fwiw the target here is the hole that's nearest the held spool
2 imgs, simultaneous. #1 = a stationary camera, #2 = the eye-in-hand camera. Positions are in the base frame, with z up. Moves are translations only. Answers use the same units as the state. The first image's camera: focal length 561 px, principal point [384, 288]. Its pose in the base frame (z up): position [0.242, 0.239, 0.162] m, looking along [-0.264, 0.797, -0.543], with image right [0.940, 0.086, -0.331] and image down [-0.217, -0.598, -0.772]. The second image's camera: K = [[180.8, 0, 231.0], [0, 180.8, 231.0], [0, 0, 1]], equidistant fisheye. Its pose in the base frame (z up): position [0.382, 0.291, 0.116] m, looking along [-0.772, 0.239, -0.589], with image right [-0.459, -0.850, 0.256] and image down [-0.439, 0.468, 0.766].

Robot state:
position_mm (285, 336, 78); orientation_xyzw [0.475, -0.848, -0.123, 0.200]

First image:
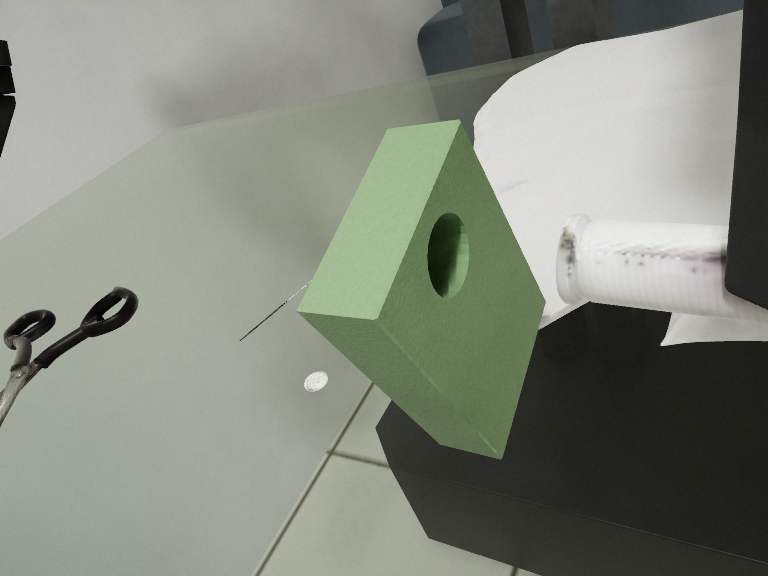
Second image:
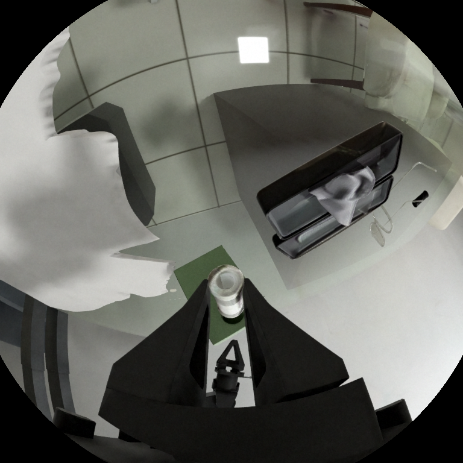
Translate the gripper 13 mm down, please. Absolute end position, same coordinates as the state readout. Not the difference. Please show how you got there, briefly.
Now at (285, 336, 78)
Move by (0, 0, -13)
x: 285 + 0 = 285
y: 336 + 0 = 336
z: 78 - 13 = 65
Answer: (285, 336, 65)

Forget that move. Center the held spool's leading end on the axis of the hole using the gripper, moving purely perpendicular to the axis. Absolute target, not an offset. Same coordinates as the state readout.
(285, 336, 78)
